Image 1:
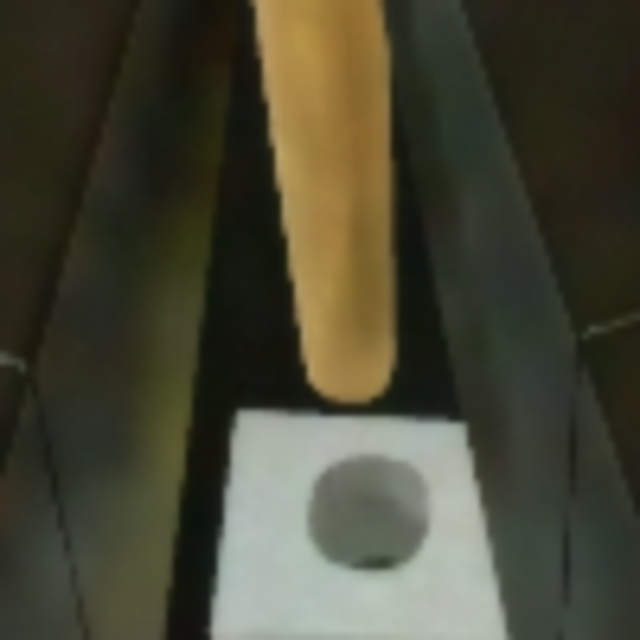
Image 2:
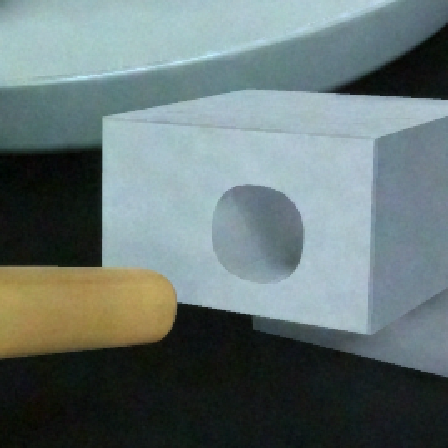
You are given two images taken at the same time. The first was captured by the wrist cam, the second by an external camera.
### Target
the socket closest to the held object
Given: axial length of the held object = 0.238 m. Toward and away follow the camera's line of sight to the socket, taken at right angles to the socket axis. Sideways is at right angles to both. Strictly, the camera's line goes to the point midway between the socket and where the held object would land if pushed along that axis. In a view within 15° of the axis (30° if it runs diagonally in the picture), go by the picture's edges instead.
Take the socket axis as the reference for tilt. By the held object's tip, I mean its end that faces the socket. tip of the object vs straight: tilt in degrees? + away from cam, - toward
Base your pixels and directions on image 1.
+11°

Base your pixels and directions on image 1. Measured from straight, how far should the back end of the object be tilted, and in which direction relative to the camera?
11°, away from the camera

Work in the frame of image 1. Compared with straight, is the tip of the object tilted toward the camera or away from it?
The tip is tilted 11° away from the camera.

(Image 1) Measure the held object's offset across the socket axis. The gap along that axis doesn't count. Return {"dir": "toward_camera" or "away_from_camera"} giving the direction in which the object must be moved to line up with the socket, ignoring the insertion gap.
{"dir": "toward_camera"}

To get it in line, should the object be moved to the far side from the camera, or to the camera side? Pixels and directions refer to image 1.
To the camera side, 3 mm.

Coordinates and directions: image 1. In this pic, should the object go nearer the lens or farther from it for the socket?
Nearer
